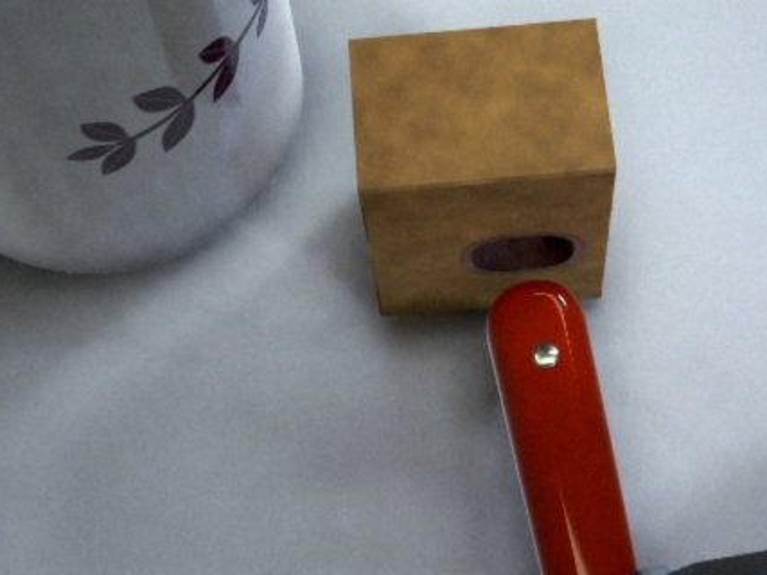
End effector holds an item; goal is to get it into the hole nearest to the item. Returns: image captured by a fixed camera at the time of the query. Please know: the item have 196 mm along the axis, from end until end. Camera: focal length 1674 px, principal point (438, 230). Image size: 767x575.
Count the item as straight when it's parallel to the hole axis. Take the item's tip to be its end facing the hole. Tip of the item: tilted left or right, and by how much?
Left by 5.6°
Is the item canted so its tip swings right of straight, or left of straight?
Left
